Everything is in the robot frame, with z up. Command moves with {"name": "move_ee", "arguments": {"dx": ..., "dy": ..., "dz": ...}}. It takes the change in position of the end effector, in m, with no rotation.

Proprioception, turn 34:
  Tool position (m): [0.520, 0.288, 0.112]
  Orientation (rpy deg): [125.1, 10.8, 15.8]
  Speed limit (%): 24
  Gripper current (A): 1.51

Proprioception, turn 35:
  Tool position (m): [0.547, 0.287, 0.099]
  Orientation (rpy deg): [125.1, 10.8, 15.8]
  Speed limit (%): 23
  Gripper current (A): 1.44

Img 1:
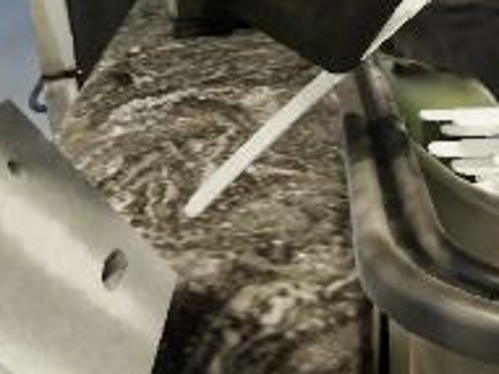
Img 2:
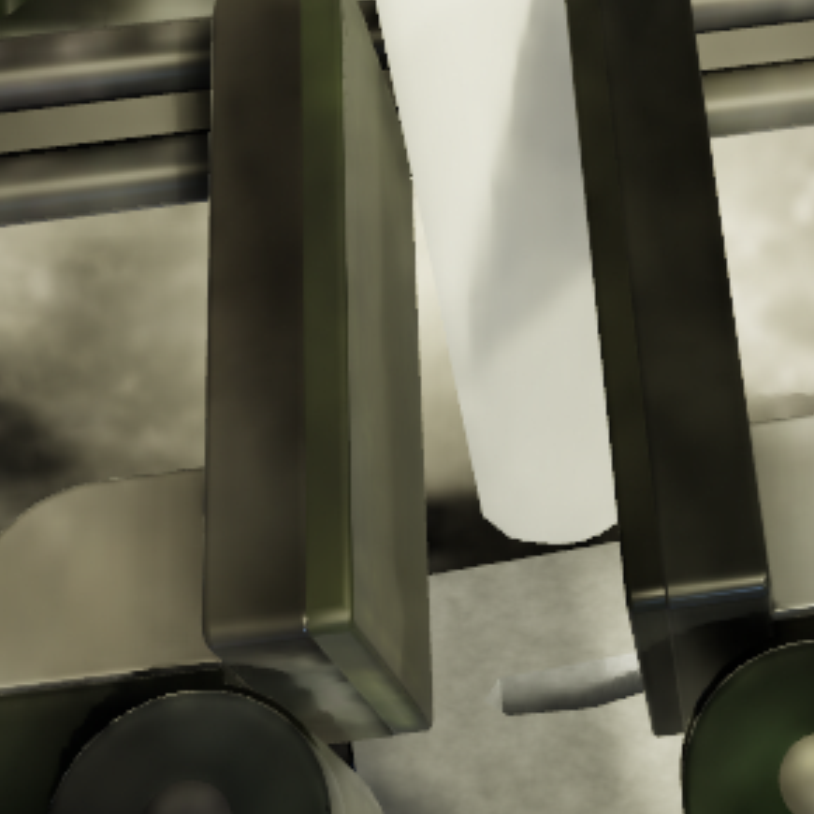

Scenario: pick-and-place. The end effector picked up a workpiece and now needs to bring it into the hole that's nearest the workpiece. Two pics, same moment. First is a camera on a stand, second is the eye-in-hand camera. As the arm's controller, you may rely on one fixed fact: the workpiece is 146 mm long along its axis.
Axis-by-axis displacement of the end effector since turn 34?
[0.027, -0.001, -0.013]
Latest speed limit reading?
23%
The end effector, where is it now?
[0.547, 0.287, 0.099]
